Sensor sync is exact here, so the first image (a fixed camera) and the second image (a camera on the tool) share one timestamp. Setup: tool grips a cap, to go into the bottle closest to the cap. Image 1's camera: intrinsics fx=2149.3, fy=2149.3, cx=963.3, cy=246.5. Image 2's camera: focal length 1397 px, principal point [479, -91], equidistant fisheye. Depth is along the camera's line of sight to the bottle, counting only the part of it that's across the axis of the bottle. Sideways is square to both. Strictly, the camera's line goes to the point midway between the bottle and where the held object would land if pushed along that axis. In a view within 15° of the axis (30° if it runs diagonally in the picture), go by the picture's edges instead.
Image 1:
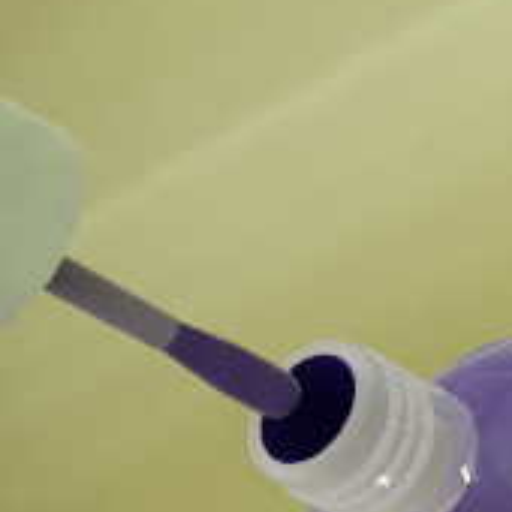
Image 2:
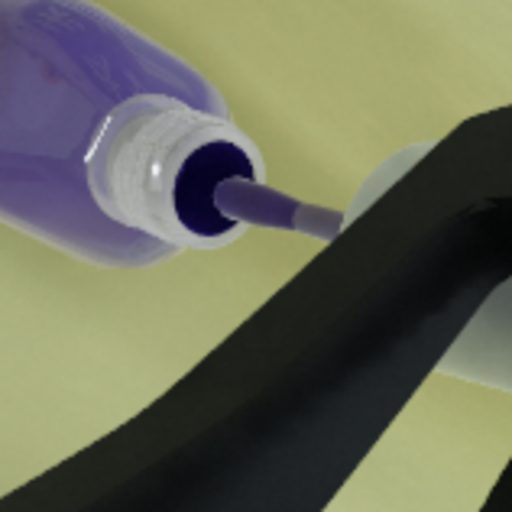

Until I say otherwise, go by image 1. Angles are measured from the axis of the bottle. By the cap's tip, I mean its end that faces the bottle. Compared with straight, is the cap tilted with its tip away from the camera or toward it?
It's tilted with its tip toward the camera.
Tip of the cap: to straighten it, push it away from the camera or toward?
Away
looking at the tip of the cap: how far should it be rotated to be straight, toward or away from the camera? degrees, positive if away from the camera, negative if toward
+4°
